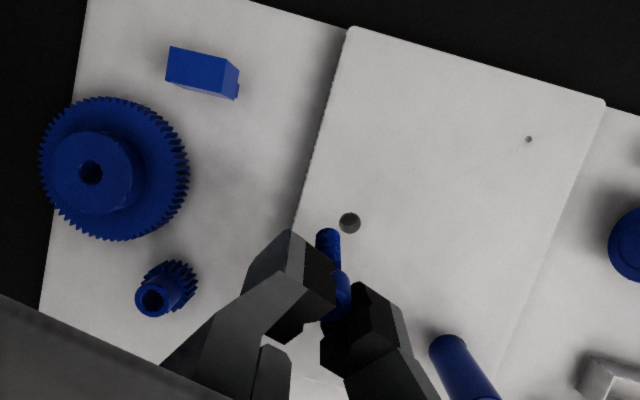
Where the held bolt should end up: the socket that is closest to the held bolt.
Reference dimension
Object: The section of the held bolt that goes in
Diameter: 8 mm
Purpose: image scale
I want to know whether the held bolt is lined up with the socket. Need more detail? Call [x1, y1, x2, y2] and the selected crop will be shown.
[280, 170, 380, 270]
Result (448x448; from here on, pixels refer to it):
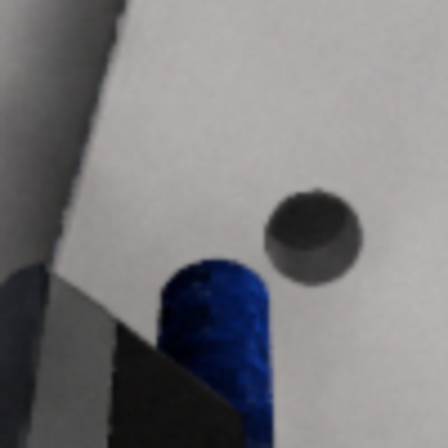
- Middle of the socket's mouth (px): (312,238)
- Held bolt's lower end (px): (214,300)
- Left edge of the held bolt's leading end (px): (159,299)
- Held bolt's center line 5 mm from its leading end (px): (214,344)
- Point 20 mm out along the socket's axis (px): (328,293)
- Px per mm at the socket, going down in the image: 10.4
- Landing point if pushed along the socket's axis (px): (216,219)
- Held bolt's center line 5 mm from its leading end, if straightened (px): (214,319)

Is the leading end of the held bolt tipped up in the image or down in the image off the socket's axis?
Up

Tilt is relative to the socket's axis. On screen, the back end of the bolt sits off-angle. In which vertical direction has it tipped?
Down

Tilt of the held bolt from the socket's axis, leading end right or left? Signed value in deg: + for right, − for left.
0

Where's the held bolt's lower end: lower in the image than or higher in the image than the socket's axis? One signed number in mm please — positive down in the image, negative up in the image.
-1.7

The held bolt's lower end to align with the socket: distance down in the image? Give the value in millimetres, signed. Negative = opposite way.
+1.7
